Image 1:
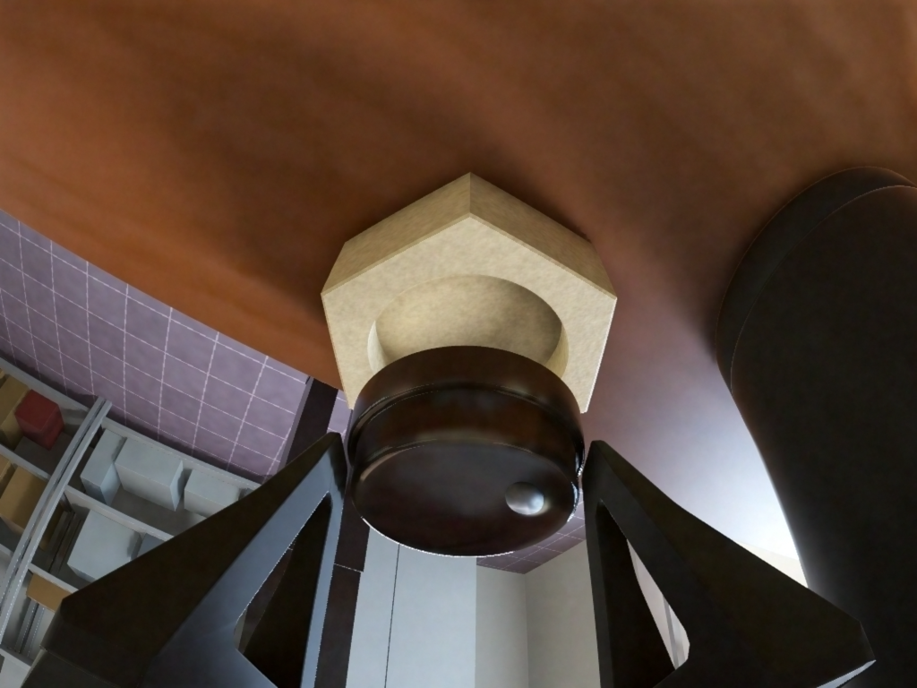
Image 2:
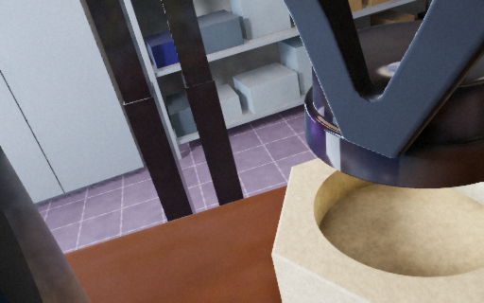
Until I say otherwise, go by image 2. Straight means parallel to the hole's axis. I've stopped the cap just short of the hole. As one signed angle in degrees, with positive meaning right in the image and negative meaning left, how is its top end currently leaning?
3°

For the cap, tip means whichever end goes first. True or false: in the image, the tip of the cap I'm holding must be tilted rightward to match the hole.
True
